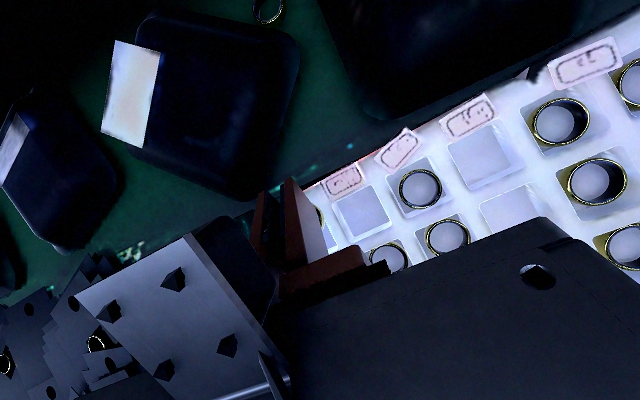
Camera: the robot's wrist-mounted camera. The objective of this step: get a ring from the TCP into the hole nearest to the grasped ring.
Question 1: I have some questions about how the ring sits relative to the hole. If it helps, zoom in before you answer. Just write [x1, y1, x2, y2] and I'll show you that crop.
[280, 160, 440, 320]
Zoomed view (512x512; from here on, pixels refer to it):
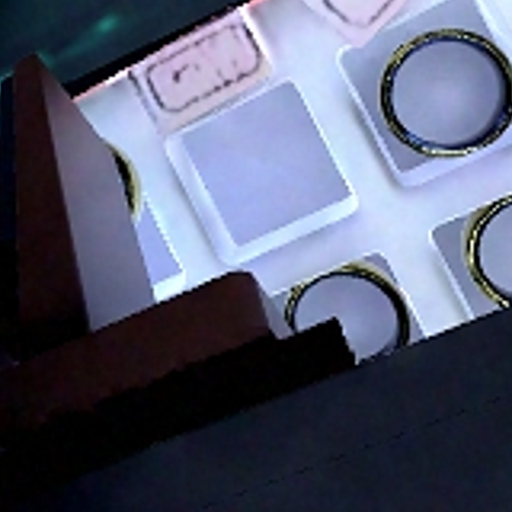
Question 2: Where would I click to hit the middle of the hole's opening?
(98, 249)
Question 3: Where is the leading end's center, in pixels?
(86, 196)
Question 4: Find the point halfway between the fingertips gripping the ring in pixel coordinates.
(26, 135)
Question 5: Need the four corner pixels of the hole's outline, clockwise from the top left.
(13, 216), (125, 159), (188, 284), (72, 335)
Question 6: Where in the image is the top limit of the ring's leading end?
(89, 136)
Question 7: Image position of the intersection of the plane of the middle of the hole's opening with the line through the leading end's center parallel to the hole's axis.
(93, 192)
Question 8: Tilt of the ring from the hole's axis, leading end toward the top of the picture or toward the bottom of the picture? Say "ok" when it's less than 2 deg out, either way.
down
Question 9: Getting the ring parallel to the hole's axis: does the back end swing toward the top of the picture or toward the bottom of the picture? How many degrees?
down, 10 deg
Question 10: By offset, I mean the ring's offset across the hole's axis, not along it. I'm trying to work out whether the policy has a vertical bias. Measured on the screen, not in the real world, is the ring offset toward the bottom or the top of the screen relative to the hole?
Top
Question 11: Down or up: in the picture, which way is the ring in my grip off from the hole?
up
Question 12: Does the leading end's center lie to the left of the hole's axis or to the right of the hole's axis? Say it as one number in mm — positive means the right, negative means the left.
-1
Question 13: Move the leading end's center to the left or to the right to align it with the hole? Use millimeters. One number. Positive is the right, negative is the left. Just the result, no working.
1
